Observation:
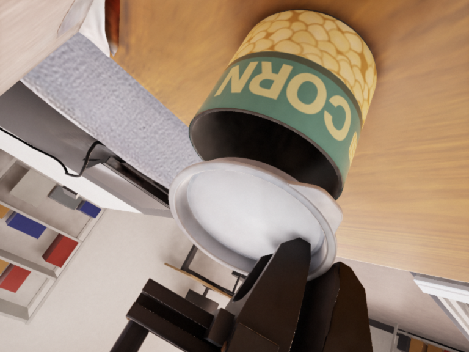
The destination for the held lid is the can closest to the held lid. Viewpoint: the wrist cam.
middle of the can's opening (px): (259, 167)
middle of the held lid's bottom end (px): (251, 216)
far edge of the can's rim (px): (249, 193)
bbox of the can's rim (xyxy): [191, 111, 338, 207]
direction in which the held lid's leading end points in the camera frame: [0.38, -0.63, 0.67]
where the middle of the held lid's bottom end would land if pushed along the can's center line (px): (268, 180)
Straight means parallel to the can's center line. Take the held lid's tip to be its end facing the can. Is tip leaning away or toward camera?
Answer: away
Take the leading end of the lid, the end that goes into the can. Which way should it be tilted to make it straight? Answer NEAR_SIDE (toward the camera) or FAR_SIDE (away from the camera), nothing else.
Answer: NEAR_SIDE
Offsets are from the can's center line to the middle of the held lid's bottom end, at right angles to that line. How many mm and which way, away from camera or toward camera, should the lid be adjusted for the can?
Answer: 8 mm toward the camera.
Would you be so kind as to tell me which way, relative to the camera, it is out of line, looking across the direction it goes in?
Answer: Away from the camera
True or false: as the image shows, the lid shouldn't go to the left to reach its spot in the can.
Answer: False
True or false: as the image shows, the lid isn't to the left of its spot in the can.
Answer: True
